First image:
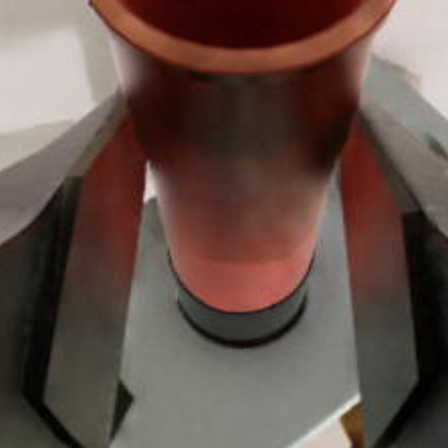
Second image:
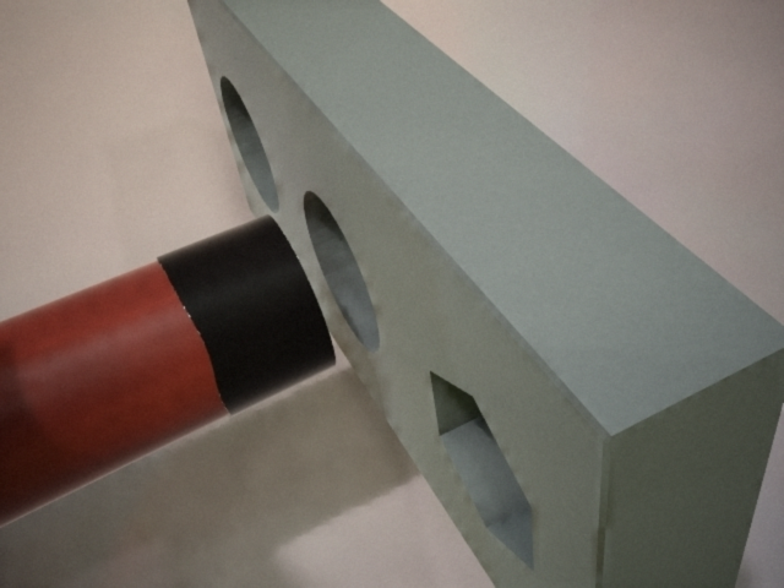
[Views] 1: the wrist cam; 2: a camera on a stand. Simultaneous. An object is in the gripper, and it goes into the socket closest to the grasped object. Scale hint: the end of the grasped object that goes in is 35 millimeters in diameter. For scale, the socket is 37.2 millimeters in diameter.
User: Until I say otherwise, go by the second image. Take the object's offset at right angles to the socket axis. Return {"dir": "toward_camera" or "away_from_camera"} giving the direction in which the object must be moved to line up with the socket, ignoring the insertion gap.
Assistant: {"dir": "away_from_camera"}
